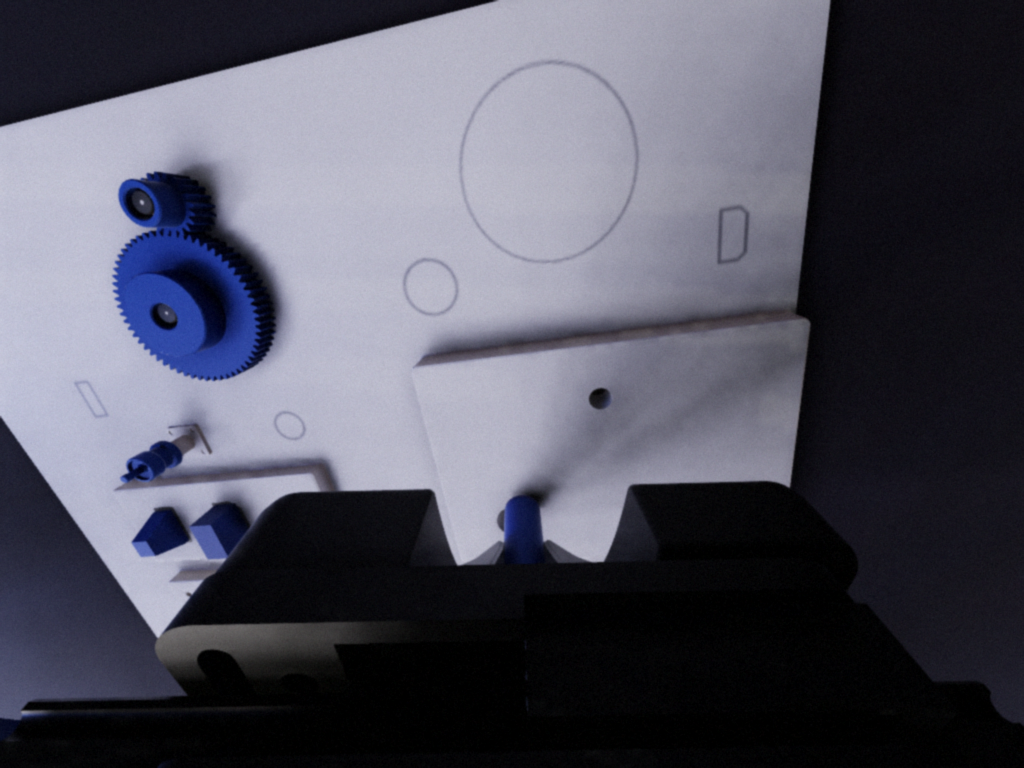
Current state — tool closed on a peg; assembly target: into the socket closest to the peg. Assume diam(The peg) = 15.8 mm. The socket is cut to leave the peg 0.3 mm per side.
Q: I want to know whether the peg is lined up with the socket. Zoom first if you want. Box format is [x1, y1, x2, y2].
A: [440, 410, 610, 580]
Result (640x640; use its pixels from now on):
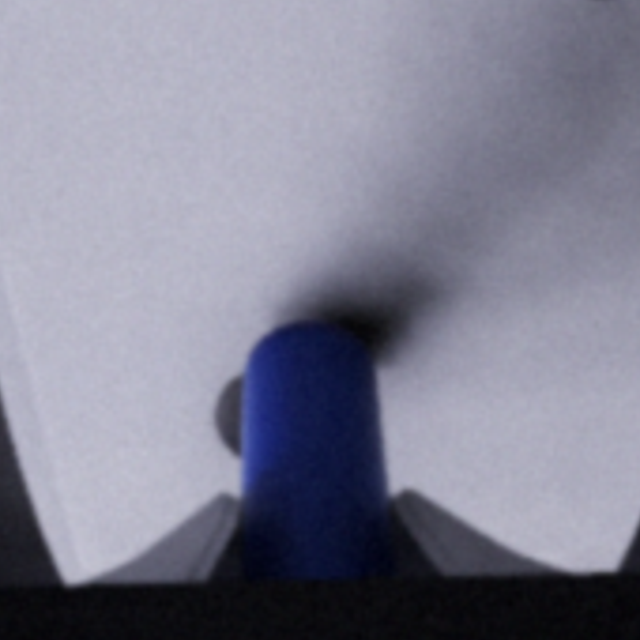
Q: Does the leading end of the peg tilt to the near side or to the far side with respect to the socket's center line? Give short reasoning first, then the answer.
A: Leading end at [309, 373]
30 mm back along its center line: [318, 564]
If it were straight, that would be at [291, 575]
The difference has a component of 12.8 px to the near side
At about 7.51 px/mm, that's 12.8 / 7.51 = 1.7 mm
Its back end leans asin(1.7 / 30) = 3° that way, so its leading end points to the far side
Answer: Far side
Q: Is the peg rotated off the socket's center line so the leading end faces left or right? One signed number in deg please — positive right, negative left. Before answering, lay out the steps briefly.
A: Leading end at [309, 373]
30 mm back along its center line: [318, 564]
If it were straight, that would be at [291, 575]
The difference has a component of 25.5 px right
At about 10.02 px/mm, that's 25.5 / 10.02 = 2.5 mm
Its back end leans asin(2.5 / 30) = 5° that way, so its leading end points left
Answer: -5
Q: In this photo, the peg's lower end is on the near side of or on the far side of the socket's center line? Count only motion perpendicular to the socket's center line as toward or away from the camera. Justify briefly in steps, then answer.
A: Leading end at [309, 373], socket at [282, 420]
Gap along the axis ≈ 4.0 mm
Pushed straight in, it lands at [311, 351]
Its miss has a component of 71.6 px to the near side
Scale that way ≈ 6.48 px/mm
Offset = 71.6 / 6.48 = 11.0 mm
Answer: Near side
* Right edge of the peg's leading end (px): [375, 378]
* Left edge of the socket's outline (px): [215, 412]
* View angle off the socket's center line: 42 degrees
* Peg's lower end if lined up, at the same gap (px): [279, 443]
